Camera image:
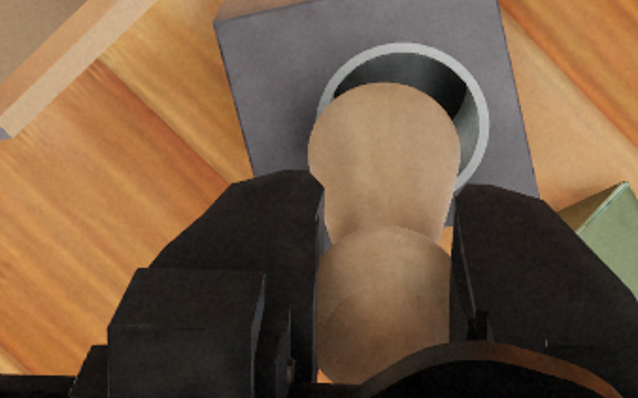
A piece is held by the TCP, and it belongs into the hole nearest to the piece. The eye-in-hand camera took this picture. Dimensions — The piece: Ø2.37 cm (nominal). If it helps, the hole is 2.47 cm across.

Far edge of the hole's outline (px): (405, 199)
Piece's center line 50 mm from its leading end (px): (385, 309)
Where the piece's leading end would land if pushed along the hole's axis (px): (383, 140)
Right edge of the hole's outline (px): (479, 123)
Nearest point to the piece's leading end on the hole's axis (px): (403, 139)
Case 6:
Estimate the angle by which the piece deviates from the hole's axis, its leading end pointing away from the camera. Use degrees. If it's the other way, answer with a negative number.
-2.9
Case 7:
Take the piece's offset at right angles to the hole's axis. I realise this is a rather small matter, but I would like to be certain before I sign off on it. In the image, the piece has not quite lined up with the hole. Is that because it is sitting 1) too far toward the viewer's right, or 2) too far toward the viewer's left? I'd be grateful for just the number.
2
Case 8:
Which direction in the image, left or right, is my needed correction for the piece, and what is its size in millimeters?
Right, 3 mm
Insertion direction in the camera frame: [0.03, -0.24, 0.97]
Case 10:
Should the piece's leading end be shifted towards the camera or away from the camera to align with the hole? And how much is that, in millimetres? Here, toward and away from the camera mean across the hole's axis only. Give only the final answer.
Towards, 2 mm
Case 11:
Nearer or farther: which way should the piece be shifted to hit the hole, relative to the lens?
Nearer
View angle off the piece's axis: 21.5°
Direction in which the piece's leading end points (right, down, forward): [0.03, -0.29, 0.96]
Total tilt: 2.9°
